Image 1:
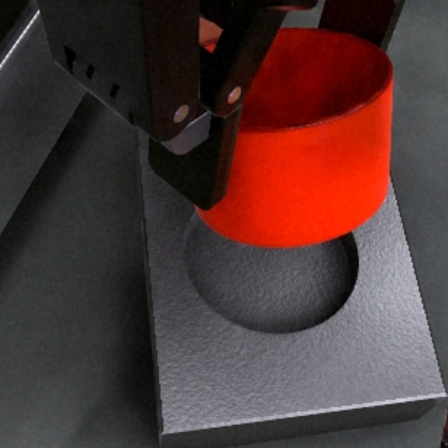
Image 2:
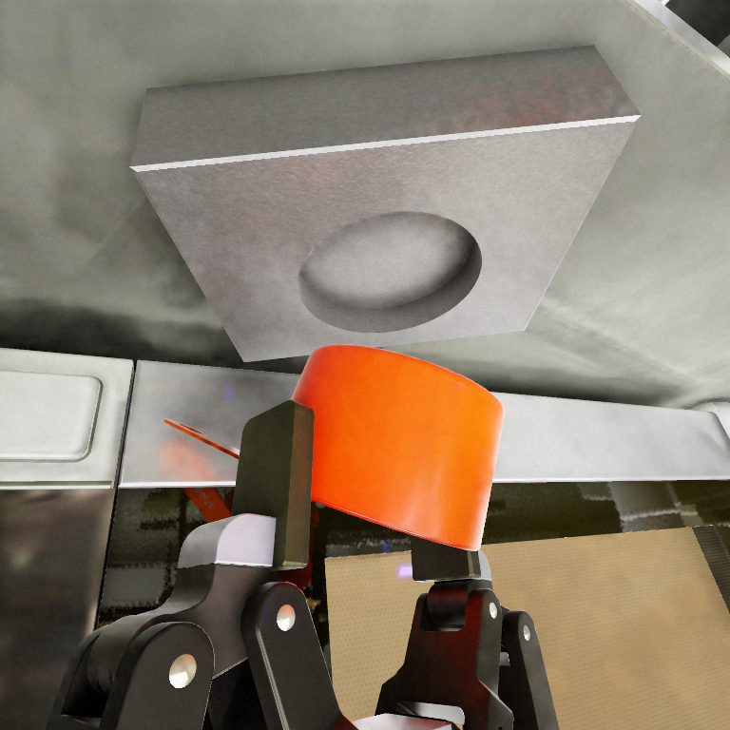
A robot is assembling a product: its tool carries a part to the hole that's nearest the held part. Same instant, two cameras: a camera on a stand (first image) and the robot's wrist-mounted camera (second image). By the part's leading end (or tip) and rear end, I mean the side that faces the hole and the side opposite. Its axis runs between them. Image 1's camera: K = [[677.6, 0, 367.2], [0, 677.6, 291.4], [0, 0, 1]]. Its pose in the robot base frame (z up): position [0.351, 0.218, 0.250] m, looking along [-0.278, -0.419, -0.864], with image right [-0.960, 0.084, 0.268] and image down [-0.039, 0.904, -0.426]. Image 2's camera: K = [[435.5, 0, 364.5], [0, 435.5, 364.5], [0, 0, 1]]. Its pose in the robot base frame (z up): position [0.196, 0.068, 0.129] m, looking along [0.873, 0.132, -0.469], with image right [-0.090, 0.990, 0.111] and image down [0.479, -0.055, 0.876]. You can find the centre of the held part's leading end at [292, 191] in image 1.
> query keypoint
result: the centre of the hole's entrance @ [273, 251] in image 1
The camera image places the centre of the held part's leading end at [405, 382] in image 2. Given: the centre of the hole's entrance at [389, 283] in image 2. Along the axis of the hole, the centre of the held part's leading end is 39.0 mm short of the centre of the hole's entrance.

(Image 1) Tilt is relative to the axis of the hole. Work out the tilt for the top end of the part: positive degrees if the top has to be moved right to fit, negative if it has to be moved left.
+21°
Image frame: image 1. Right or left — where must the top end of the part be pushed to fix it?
It must be pushed to the right.
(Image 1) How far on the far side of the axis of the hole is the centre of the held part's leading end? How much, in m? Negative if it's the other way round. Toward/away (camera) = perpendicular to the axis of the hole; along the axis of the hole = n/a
0.0006
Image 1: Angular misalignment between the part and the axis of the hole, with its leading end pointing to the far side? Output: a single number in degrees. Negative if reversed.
-19
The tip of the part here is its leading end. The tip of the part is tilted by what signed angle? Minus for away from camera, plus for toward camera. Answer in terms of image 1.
+19°
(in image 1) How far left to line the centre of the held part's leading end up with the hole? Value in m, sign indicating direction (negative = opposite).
0.0000
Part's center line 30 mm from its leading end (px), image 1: [280, 103]
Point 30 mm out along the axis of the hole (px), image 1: [287, 208]
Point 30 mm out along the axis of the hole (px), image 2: [402, 357]
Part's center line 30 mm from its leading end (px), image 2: [376, 477]
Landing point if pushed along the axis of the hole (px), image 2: [388, 282]
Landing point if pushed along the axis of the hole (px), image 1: [274, 250]
